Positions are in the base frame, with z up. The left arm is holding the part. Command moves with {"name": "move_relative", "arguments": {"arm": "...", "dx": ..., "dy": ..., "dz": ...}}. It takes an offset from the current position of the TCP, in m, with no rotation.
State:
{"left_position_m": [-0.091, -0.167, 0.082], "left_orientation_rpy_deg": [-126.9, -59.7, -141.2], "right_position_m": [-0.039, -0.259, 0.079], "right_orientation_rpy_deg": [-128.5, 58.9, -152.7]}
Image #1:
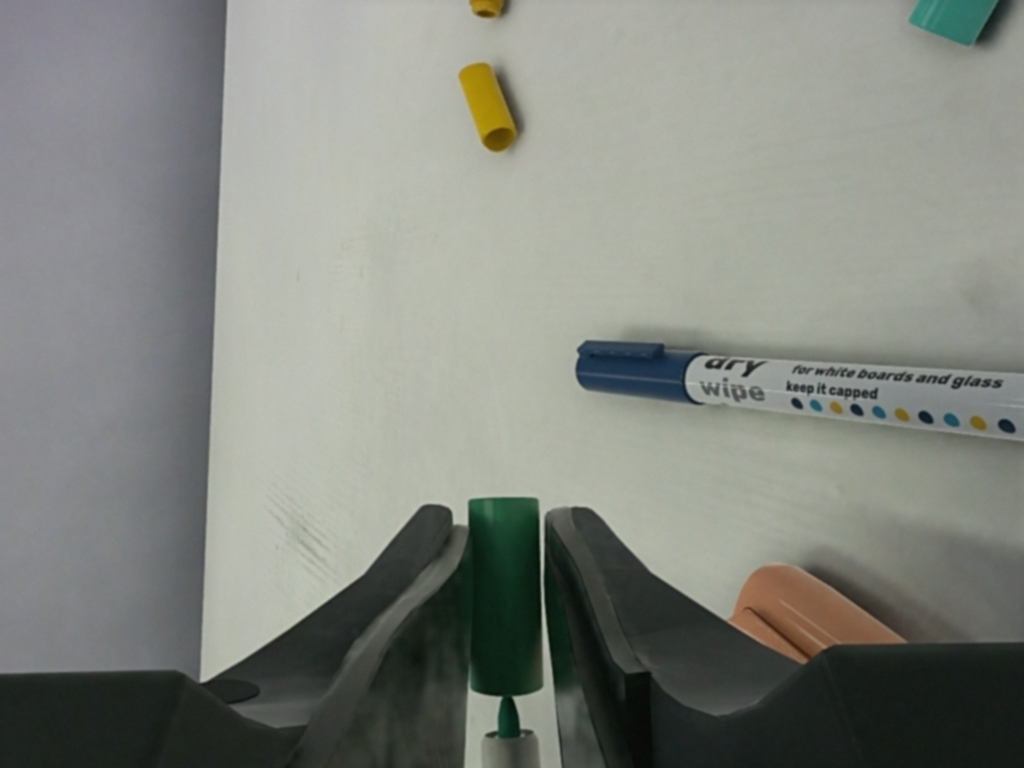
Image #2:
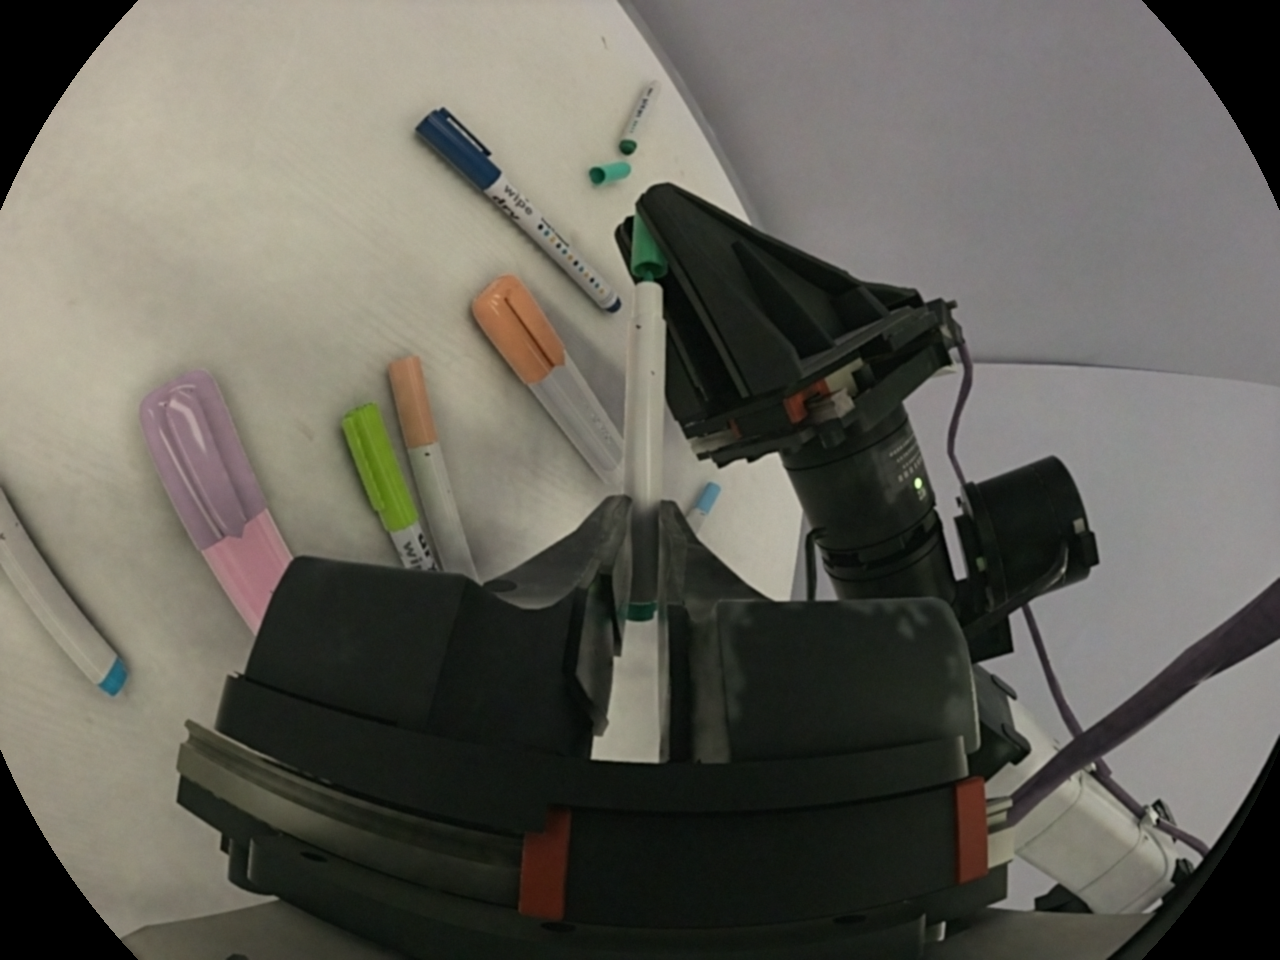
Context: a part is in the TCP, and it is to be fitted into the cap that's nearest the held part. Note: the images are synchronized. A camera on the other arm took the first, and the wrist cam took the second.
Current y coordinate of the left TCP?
-0.167 m
